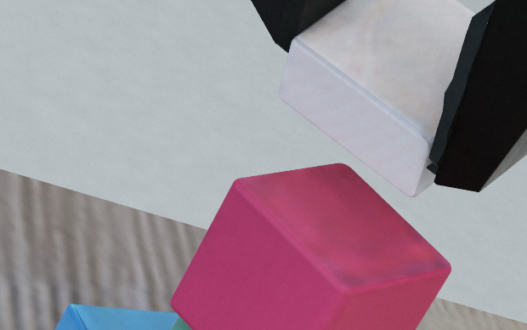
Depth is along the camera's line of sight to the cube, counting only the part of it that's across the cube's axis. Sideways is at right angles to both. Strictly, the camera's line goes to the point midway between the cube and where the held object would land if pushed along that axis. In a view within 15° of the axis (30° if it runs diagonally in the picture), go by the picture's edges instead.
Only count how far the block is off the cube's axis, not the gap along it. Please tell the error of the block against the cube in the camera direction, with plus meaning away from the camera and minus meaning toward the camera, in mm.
+10.3 mm
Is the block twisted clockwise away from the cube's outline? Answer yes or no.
No
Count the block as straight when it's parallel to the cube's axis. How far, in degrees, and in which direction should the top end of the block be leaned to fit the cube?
9.1° to the right
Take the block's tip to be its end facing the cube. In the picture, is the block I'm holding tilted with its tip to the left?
No
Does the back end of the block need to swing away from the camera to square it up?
Yes
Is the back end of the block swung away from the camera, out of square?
No
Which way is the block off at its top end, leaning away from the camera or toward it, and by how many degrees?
Toward the camera, 21.5°
